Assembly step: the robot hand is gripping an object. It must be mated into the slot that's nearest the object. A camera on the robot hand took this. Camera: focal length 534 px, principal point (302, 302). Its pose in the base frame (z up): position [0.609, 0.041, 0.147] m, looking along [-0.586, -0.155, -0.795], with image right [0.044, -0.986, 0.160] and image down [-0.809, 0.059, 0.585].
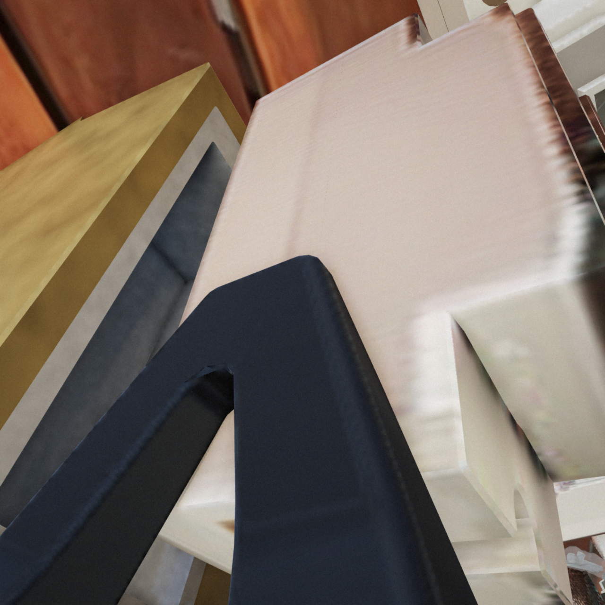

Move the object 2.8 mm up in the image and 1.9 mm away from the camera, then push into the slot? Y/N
No. That move goes the wrong way. Tilt the object's back end 8° down in the image, pivoting on its leading end. Turn it 3° clockwise, as seen from its back end. Move the object 2.8 mm down in the image and 1.9 mm away from the camera. Then slide it straight in.

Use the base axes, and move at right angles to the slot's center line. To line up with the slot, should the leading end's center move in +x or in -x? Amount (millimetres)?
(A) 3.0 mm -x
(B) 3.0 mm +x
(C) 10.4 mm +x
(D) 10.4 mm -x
A

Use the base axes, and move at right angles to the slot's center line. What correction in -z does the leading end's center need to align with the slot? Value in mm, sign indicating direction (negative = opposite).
-0.5

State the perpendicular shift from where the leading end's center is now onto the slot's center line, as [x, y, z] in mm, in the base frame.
[-3.0, -1.4, 0.5]

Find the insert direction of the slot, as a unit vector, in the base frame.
[-0.44, 0.80, -0.42]

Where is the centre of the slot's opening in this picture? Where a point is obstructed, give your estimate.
(196, 343)

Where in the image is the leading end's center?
(279, 313)

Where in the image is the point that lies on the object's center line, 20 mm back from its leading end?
(392, 274)

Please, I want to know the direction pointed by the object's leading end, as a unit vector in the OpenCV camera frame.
[-0.83, 0.29, 0.47]

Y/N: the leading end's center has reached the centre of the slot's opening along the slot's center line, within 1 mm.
no

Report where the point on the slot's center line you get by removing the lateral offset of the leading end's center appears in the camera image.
(287, 329)

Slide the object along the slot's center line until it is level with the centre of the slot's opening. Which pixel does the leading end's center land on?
(187, 328)

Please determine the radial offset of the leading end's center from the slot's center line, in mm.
3.4
